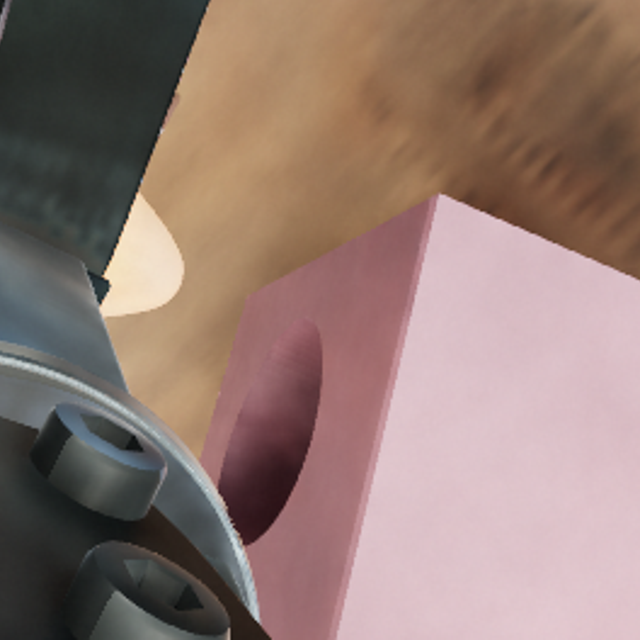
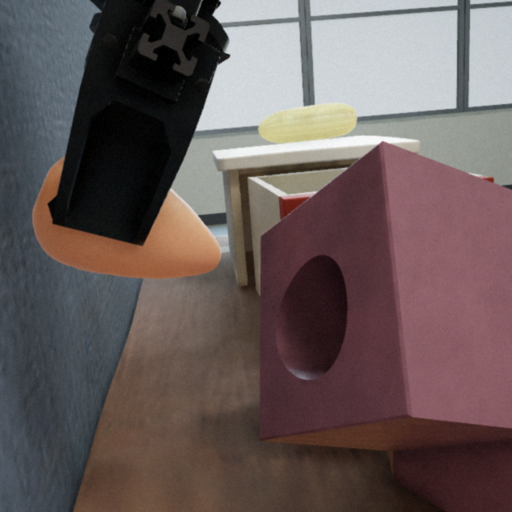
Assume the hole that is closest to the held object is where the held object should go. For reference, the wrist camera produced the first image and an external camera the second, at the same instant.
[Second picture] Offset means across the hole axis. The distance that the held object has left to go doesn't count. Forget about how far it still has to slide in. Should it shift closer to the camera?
Yes

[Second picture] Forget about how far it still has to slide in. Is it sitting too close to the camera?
No

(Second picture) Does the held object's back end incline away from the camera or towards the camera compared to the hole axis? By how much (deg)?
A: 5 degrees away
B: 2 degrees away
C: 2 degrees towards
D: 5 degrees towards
B

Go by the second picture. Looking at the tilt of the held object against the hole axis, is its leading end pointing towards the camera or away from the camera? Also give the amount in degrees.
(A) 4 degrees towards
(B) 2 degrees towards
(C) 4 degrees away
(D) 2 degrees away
B

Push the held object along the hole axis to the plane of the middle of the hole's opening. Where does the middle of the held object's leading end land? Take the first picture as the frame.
(331, 348)

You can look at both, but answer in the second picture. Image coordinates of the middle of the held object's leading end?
(218, 260)

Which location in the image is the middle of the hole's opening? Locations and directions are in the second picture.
(309, 317)

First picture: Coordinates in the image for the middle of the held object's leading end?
(177, 284)

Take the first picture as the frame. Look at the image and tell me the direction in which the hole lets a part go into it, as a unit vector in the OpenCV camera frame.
[0.91, 0.39, 0.10]

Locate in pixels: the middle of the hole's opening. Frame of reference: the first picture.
(269, 432)

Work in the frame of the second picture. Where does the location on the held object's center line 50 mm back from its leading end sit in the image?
(50, 193)

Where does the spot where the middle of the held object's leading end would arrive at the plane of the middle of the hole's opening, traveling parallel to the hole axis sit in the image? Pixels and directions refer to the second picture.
(288, 276)

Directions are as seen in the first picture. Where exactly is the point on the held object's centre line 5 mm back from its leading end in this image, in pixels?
(146, 270)

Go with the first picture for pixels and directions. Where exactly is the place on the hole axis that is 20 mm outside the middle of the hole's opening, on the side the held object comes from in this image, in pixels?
(147, 382)

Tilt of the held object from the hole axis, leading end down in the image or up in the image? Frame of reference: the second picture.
Down

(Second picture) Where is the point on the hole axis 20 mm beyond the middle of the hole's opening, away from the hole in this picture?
(246, 305)

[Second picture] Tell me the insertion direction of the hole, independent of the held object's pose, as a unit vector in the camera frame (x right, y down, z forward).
[0.89, 0.21, 0.41]

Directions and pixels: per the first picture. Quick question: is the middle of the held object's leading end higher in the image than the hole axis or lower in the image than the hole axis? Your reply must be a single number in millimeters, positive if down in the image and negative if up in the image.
-14

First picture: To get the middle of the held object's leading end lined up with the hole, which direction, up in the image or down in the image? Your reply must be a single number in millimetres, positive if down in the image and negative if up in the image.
14
